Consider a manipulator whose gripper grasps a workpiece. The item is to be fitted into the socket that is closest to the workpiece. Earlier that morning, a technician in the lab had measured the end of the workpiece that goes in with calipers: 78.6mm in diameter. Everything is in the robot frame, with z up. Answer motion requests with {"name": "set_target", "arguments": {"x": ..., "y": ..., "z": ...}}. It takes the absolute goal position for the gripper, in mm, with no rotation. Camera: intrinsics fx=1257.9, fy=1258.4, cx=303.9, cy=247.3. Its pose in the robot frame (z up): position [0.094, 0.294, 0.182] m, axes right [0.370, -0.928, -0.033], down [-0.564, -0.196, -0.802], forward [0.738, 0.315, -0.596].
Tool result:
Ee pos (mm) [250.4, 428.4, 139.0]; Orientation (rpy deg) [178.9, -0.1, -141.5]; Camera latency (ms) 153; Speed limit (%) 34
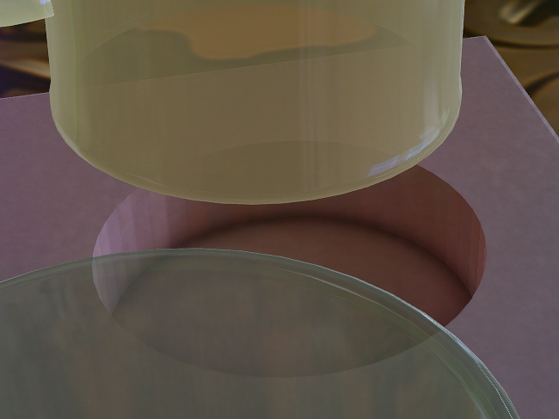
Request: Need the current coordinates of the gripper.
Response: [250.4, 428.4, 139.0]
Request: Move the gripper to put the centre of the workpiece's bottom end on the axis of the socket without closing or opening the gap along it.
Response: {"name": "set_target", "arguments": {"x": 247.9, "y": 422.1, "z": 139.0}}
